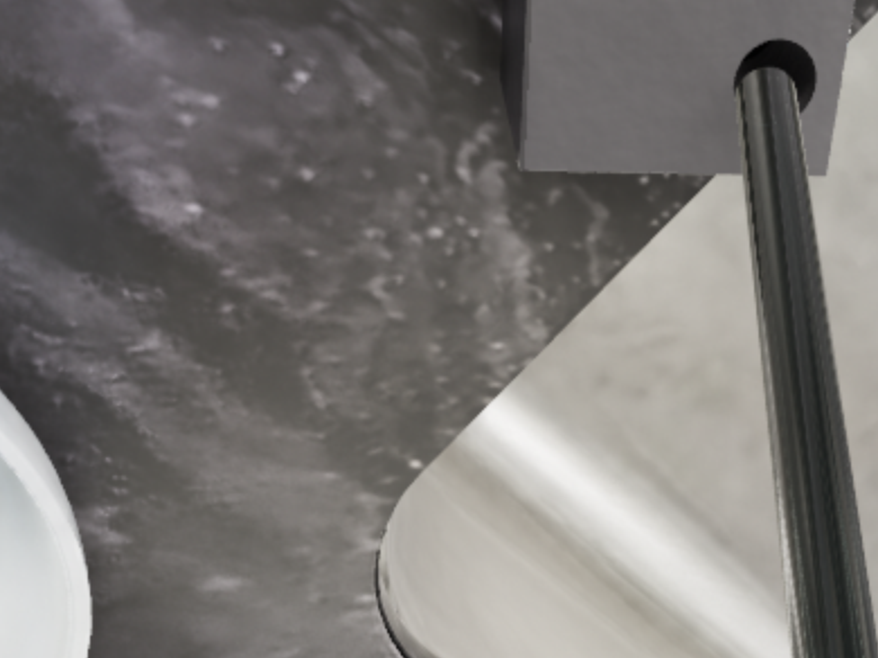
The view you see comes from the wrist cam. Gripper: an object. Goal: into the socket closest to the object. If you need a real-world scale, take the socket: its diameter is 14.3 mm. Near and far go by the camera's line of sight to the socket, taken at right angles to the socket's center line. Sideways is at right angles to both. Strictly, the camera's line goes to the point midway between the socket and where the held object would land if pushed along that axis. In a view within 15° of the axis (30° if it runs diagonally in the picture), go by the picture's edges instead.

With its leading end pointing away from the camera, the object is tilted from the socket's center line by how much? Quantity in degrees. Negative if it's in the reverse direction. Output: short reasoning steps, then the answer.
Leading end at (765, 96)
50 mm back along its center line: (785, 256)
If it were straight, that would be at (827, 213)
The difference has a component of 15.2 px farther from the camera
At about 6.2 px/mm, that's 15.2 / 6.2 = 2.5 mm
Its back end leans asin(2.5 / 50) = 3° that way, so its leading end points closer to the camera
Answer: -3
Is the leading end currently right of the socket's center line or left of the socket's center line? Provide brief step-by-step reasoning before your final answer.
Leading end at (765, 96), socket at (774, 83)
Gap along the axis ≈ 6.1 mm
Pushed straight in, it lands at (758, 84)
Its miss has a component of 14.7 px left
Scale that way ≈ 6.16 px/mm
Offset = 14.7 / 6.16 = 2.4 mm
Answer: Left
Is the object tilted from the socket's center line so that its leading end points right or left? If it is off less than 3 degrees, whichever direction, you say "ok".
Right
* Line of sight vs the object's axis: 26 degrees
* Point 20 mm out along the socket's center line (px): (797, 125)
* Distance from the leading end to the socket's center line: 2.8 mm
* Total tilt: 10 degrees
